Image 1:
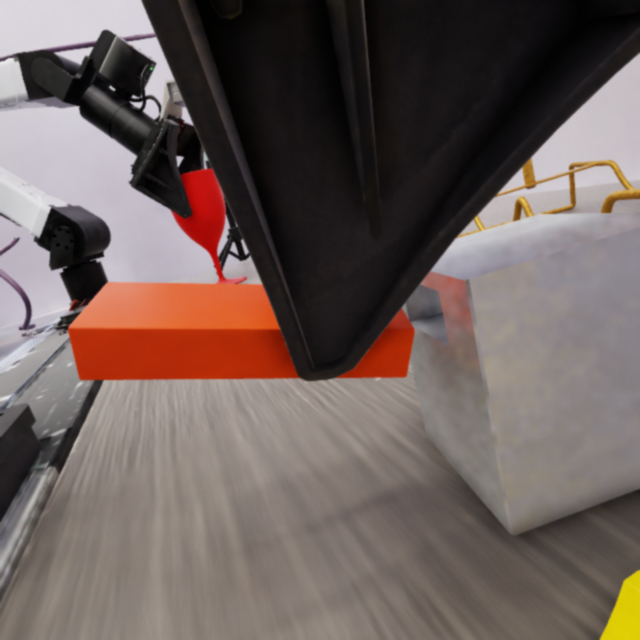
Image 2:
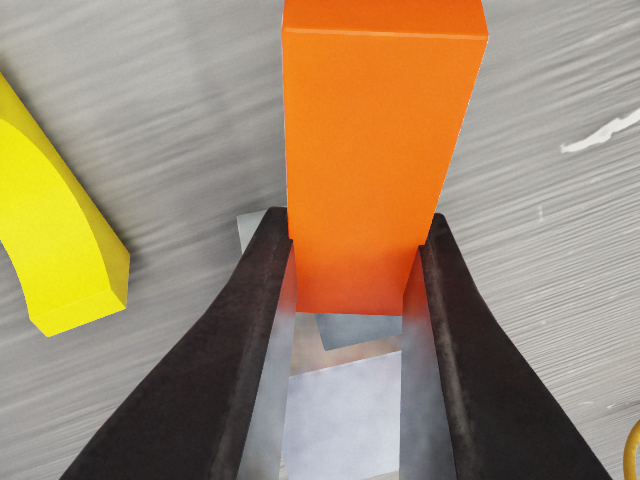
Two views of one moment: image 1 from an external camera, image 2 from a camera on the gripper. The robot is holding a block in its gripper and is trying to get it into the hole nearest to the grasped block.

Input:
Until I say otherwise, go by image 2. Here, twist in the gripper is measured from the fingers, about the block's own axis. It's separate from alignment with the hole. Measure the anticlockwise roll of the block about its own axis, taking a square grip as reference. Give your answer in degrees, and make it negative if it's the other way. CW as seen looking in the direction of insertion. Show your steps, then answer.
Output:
Across its leading end, its midline runs from (292, 287) to (401, 291)
Square in the fingers, that would run from (292, 285) to (401, 293)
So it's rolled about 3° anticlockwise
Answer: 3

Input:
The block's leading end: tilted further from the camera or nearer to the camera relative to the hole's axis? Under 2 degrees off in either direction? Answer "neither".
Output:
further

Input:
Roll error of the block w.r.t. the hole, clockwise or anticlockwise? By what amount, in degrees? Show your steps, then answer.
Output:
Across its leading end, its midline runs from (292, 287) to (401, 291)
Matched to the hole, that would run from (293, 299) to (399, 279)
So it's rolled about 14° clockwise
Answer: clockwise, 14 degrees

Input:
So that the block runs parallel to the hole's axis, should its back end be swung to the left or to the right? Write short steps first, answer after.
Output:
Leading end at (346, 289)
50 mm back along its center line: (365, 141)
If it were straight, that would be at (327, 96)
The difference has a component of 33.9 px to the right
At about 5.72 px/mm, that's 33.9 / 5.72 = 5.9 mm
Its back end leans asin(5.9 / 50) = 7° that way, so its leading end points to the left
Answer: left

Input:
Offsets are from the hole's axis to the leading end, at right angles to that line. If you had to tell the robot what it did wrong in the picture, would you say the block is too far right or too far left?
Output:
I'd say it's too far left.

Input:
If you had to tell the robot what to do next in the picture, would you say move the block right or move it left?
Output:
I'd say move it right.

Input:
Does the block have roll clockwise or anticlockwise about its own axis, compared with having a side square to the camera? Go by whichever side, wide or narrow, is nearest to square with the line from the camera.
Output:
anticlockwise
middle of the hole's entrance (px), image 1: (422, 309)
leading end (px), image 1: (397, 328)
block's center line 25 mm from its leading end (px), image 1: (303, 328)
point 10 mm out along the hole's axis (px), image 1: (388, 319)
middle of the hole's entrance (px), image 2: (371, 316)
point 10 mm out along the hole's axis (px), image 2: (369, 287)
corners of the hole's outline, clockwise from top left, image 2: (312, 307), (414, 284), (434, 326), (324, 351)
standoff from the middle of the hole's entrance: 9.6 mm
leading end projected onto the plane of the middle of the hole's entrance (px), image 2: (349, 316)
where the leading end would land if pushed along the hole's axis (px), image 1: (431, 318)
